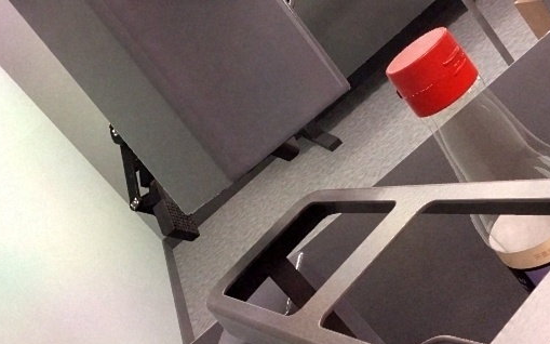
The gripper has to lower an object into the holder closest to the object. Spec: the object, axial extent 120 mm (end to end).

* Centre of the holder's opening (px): [302, 251]
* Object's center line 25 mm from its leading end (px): [208, 86]
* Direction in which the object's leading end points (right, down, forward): [0.62, 0.78, 0.10]
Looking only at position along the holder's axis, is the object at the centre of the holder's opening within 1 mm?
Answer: No
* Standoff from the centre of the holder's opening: 33.1 mm
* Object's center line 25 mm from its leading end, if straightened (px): [205, 89]
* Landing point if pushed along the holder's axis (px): [335, 239]
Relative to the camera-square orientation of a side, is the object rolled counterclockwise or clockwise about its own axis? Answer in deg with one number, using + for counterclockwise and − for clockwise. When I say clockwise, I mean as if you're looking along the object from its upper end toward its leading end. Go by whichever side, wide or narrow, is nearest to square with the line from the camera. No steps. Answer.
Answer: +23.9
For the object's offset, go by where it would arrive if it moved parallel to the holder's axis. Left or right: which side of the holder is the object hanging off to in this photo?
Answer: right
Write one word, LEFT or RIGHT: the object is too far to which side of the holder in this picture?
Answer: RIGHT
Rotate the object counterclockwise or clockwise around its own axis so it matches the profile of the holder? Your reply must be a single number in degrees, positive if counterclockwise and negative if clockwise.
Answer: -5.1
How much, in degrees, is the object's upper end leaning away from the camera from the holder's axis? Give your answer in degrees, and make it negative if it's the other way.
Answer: +10.5
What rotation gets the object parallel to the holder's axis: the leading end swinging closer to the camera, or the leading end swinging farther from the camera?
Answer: Farther
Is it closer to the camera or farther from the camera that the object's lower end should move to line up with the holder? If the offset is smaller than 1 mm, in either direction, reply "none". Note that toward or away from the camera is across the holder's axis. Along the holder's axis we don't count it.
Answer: Farther
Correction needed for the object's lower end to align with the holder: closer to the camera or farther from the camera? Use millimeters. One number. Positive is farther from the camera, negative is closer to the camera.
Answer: +10.9
